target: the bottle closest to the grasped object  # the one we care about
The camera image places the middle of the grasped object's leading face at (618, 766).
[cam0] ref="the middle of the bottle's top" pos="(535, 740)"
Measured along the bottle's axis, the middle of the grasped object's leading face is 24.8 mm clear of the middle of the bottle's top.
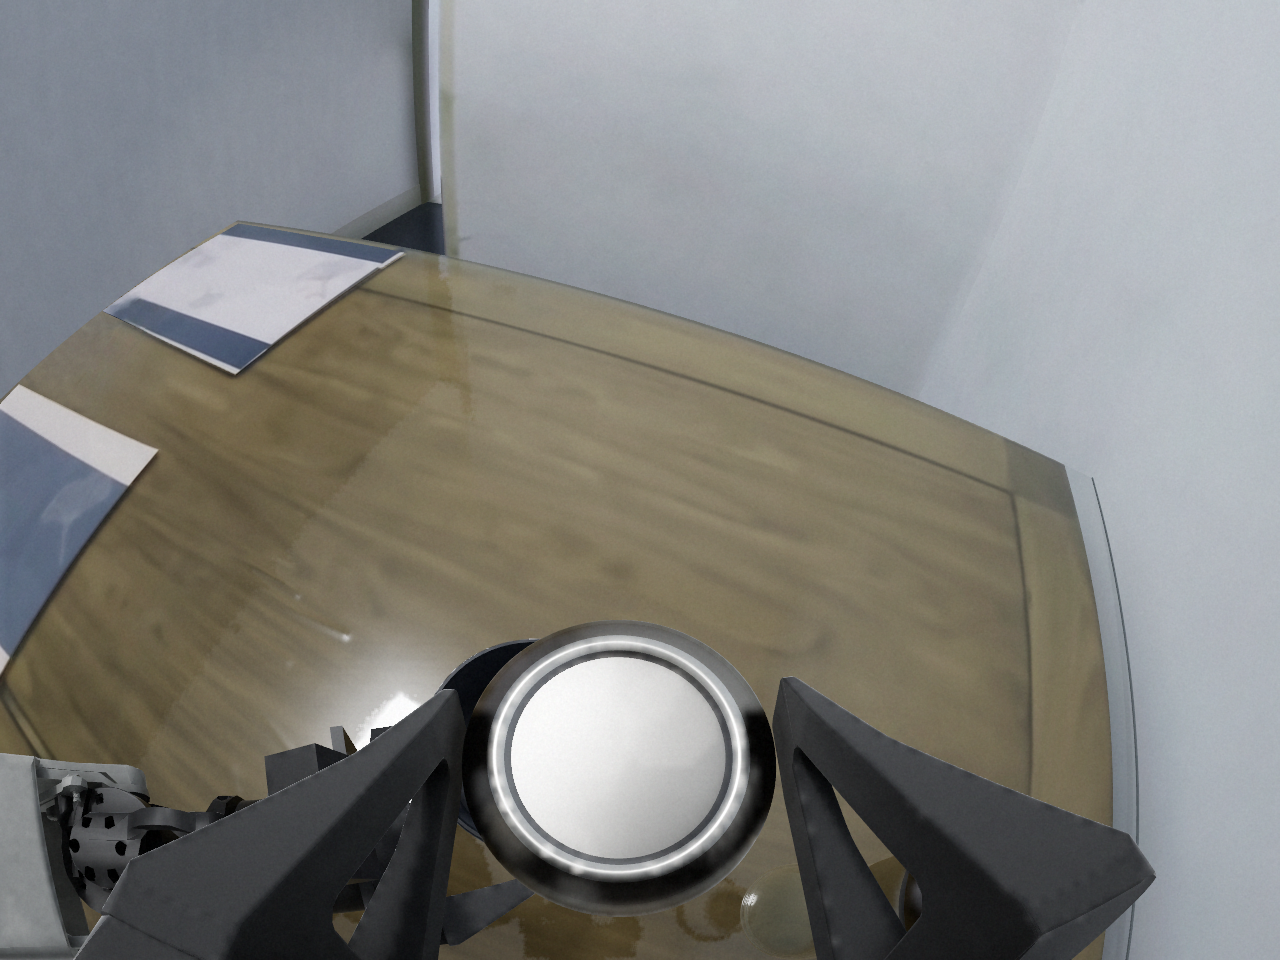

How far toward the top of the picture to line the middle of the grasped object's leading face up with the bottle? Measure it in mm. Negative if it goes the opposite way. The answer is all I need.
11
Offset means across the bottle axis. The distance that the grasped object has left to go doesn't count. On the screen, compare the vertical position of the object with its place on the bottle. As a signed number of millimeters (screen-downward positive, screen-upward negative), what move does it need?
-11 mm
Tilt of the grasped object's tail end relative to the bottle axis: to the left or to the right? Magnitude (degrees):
5° left
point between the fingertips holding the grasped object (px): (617, 713)
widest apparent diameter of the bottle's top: 231 px
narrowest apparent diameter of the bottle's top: 214 px
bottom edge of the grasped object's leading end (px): (617, 916)
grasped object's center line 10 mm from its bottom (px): (618, 756)
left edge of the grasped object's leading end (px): (467, 756)
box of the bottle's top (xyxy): [422, 638, 651, 853]
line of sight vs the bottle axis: 16°
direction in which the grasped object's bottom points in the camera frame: [-0.02, 0.65, 0.76]
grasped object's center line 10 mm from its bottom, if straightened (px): (622, 754)
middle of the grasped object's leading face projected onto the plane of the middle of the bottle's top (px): (611, 787)
